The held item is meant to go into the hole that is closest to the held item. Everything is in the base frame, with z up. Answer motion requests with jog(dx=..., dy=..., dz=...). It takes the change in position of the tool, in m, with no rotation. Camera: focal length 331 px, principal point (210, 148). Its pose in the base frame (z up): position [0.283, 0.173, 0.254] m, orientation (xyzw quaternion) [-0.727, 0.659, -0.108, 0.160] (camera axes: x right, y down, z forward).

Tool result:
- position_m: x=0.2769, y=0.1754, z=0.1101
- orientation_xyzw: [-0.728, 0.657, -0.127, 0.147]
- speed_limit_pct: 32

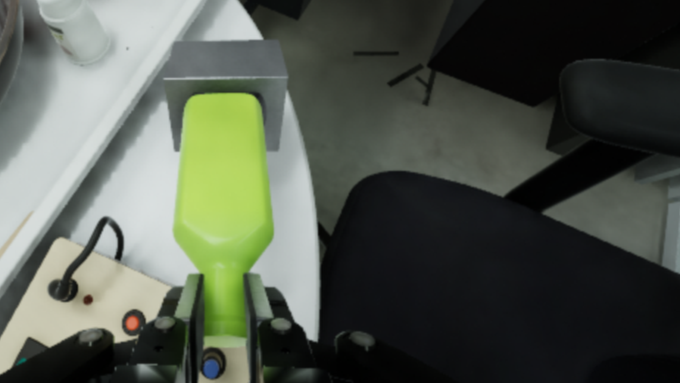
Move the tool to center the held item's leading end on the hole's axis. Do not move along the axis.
jog(dx=-0.0021, dy=-0.0020, dz=-0.0046)
